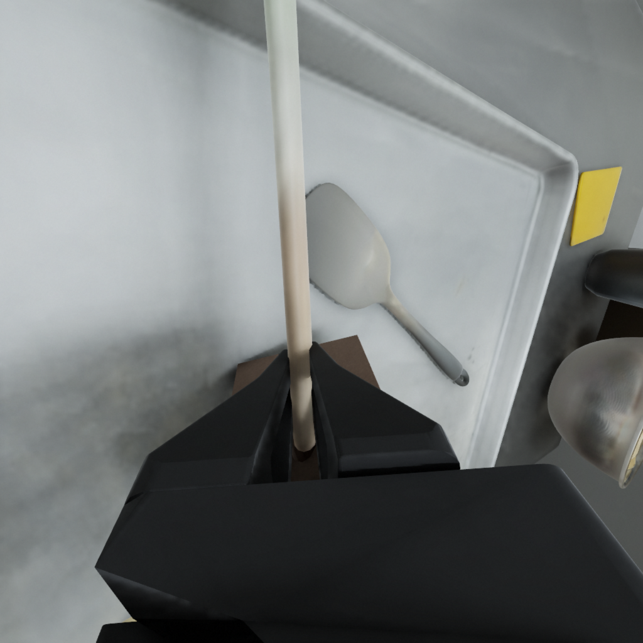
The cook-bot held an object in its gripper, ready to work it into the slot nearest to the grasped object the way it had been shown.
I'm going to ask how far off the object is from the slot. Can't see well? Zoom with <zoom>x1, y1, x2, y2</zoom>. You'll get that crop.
<zoom>50, 170, 400, 520</zoom>
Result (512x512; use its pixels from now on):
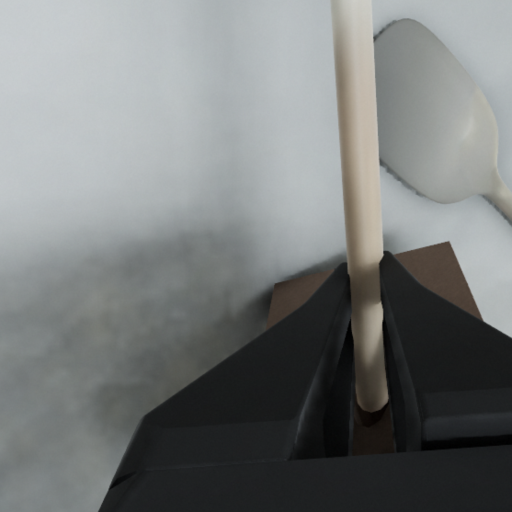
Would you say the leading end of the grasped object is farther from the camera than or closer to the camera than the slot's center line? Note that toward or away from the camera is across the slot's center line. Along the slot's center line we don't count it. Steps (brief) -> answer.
Leading end at [373, 397], slot at [371, 385]
Gap along the axis ≈ 1.0 mm
Pushed straight in, it lands at [374, 400]
Its miss has a component of 14.2 px closer to the camera
Scale that way ≈ 2.75 px/mm
Offset = 14.2 / 2.75 = 5.2 mm
Final answer: Closer
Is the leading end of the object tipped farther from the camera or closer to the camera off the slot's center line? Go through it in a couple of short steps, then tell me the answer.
If it were straight, the object would be seen about 44° from end-on
It's seen about 56° from end-on
Its rear end leans 56 - 44 = 12° farther from the camera, so its leading end points closer to the camera
Final answer: Closer
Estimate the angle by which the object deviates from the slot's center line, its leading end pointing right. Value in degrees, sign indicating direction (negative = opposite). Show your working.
Leading end at [373, 397]
50 mm back along its center line: [363, 216]
If it were straight, that would be at [321, 241]
The difference has a component of 49.4 px right
At about 4.34 px/mm, that's 49.4 / 4.34 = 11.4 mm
Its rear end leans asin(11.4 / 50) = 13° that way, so its leading end points left
Final answer: -13
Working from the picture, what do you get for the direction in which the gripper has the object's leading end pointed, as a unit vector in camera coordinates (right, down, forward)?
[0.04, 0.97, 0.25]
